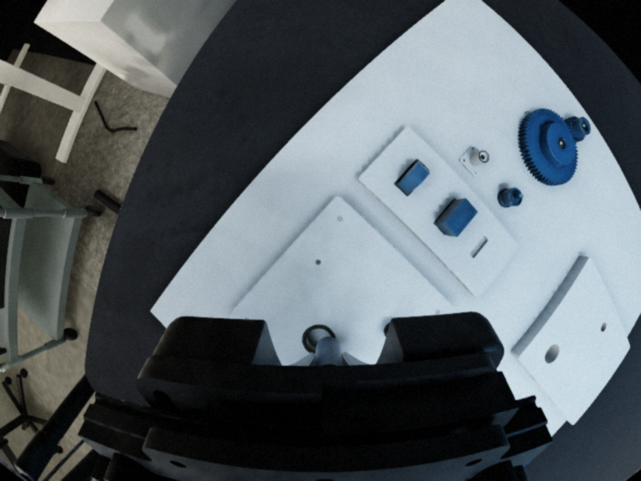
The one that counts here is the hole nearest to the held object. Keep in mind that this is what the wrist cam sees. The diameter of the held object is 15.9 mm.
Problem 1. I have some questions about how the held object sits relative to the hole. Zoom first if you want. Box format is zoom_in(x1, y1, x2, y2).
zoom_in(280, 310, 380, 410)
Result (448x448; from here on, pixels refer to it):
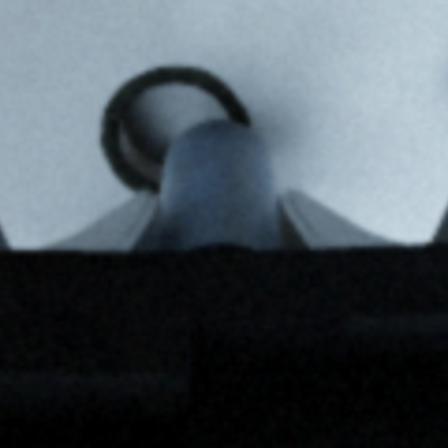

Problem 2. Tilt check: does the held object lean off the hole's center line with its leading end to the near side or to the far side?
Far side

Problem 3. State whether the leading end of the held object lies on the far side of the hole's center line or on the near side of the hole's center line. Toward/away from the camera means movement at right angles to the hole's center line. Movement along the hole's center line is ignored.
Far side

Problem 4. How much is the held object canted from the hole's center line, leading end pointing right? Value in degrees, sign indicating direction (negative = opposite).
0

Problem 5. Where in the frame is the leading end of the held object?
(219, 170)

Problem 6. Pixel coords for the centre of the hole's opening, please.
(175, 137)

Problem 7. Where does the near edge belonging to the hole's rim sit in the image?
(177, 83)

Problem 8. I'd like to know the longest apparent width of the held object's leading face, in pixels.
110 px

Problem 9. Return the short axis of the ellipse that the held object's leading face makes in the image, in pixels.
101 px

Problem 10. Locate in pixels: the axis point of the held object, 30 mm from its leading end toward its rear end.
(220, 246)

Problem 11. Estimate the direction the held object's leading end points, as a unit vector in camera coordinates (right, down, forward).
[0.02, 0.04, 1.00]

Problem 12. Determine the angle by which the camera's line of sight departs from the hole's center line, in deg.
23°

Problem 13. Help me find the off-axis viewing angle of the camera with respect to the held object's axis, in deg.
19°

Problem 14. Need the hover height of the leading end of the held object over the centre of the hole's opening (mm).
3.9 mm

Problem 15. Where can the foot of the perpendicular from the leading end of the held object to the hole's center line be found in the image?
(174, 147)

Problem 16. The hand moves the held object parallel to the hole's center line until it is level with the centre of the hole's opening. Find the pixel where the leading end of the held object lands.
(219, 159)

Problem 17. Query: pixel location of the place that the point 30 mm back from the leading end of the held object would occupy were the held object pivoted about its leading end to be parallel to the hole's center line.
(218, 267)
